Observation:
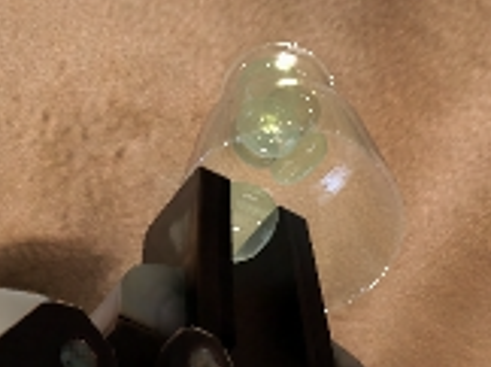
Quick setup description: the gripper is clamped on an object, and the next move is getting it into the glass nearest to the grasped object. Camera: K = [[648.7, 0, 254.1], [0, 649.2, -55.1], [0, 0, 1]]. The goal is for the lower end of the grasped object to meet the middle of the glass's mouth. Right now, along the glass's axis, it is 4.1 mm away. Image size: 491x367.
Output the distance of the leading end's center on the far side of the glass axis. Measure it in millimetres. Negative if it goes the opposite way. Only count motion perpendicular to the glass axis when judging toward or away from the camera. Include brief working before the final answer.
Leading end at (233, 209), glass at (288, 227)
Gap along the axis ≈ 4.1 mm
Pushed straight in, it lands at (233, 196)
Its miss has a component of 32.4 px closer to the camera
Scale that way ≈ 3.86 px/mm
Offset = 32.4 / 3.86 = 8.4 mm
So: -8.4
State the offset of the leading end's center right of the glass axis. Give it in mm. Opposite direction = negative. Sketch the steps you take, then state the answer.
Leading end at (233, 209), glass at (288, 227)
Gap along the axis ≈ 4.1 mm
Pushed straight in, it lands at (233, 196)
Its miss has a component of 54.2 px left
Scale that way ≈ 4.6 px/mm
Offset = 54.2 / 4.6 = 11.8 mm
So: -11.8
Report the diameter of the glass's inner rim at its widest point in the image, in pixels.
220 px
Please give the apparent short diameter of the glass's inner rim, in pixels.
183 px
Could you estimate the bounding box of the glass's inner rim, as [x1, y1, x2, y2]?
[179, 132, 398, 314]
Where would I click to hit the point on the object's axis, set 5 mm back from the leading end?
(233, 227)
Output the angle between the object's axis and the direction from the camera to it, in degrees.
41 degrees
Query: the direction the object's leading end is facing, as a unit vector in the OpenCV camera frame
[-0.03, -0.33, 0.94]
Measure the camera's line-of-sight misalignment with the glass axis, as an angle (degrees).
40 degrees
